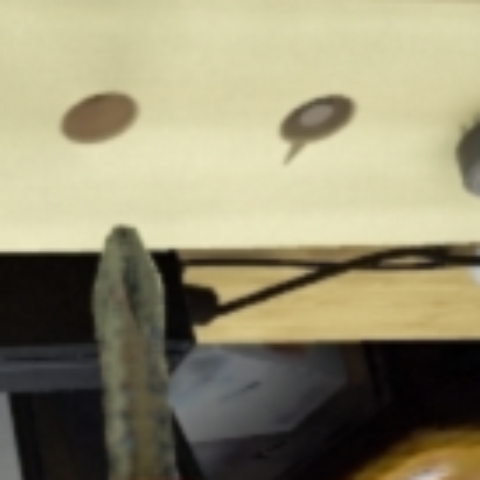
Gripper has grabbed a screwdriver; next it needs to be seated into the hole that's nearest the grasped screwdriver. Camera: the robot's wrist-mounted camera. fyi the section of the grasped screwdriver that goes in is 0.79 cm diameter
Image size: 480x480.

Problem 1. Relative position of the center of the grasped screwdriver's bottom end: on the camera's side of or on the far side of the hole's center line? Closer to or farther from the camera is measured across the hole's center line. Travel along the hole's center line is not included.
Far side

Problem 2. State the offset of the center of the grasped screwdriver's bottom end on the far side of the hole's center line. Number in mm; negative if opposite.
3.7

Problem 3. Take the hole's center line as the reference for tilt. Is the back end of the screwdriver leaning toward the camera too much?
Yes

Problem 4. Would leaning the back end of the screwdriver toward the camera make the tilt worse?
Yes

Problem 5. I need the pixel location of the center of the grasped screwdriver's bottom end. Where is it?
[121, 231]

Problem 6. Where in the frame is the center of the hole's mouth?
[99, 119]

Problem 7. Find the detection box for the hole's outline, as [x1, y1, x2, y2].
[63, 94, 136, 142]

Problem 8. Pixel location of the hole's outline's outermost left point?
[63, 129]

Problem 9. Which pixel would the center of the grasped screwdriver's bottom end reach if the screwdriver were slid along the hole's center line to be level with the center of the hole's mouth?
[101, 132]

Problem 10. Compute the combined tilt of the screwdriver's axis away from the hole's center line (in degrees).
9
